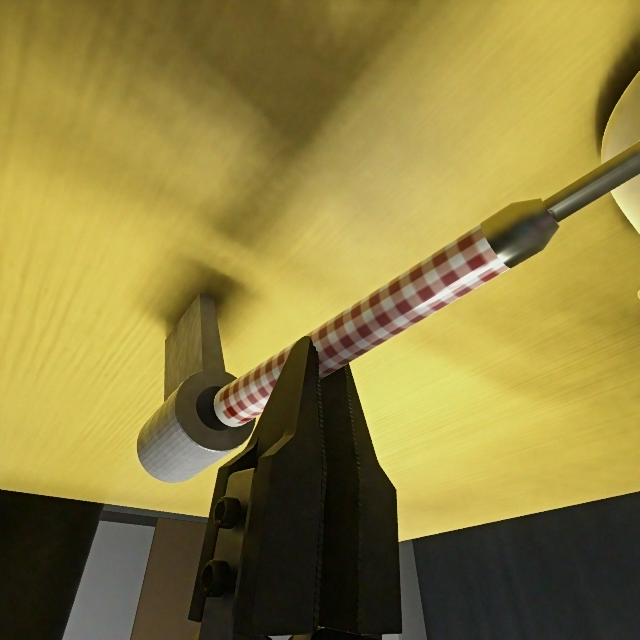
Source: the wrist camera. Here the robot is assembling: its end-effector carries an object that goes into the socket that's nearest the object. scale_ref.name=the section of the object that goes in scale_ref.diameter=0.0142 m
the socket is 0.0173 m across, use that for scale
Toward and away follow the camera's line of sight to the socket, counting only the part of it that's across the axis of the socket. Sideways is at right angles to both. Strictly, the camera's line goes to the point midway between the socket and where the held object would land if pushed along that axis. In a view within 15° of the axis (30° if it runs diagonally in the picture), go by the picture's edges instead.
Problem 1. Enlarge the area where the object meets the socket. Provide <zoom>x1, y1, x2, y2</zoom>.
<zoom>150, 340, 300, 490</zoom>
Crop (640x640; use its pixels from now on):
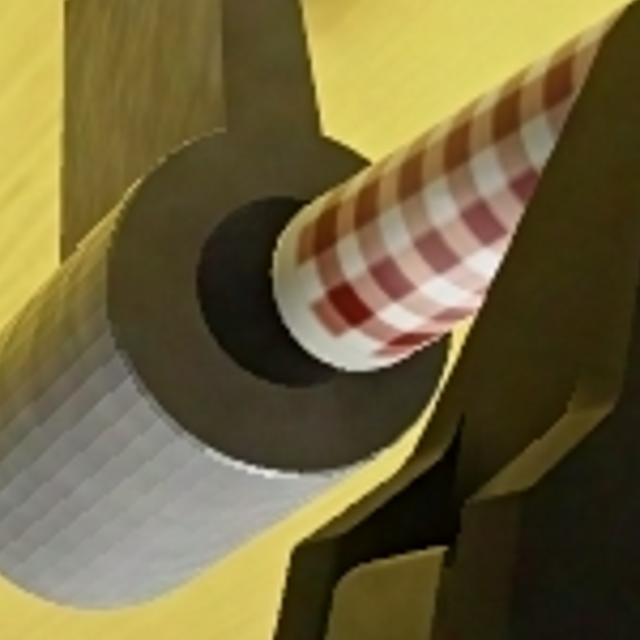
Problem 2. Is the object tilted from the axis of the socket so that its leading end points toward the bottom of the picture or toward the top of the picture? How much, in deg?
5 deg up
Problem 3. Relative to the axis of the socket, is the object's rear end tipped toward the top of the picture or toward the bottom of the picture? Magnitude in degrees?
5 deg down
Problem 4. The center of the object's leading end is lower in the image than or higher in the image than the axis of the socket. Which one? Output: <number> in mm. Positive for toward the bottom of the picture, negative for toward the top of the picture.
3
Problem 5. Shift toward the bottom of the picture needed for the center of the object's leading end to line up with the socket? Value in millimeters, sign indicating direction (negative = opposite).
-3
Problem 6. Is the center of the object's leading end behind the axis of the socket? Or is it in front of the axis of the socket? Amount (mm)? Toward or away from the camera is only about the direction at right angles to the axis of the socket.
5 mm in front
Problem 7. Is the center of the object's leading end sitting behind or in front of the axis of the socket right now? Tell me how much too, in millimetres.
5 mm in front
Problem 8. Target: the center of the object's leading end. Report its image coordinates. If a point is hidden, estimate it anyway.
(341, 290)
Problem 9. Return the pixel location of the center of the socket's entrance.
(293, 289)
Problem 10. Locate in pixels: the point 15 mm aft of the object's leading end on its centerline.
(445, 225)
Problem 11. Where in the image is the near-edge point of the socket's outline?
(220, 348)
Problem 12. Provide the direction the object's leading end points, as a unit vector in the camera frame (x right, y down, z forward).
[-0.66, 0.46, 0.59]
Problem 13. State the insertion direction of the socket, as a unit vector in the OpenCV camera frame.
[-0.60, 0.51, 0.61]
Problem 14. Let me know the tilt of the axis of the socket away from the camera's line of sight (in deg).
33
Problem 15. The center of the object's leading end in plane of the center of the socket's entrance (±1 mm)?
No
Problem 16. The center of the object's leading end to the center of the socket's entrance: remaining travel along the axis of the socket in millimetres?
12 mm
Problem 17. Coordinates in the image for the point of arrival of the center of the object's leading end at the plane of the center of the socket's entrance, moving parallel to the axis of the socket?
(275, 343)
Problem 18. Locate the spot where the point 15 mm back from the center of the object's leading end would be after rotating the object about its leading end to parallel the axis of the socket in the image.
(432, 215)
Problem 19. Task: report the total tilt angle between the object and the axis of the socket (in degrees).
5
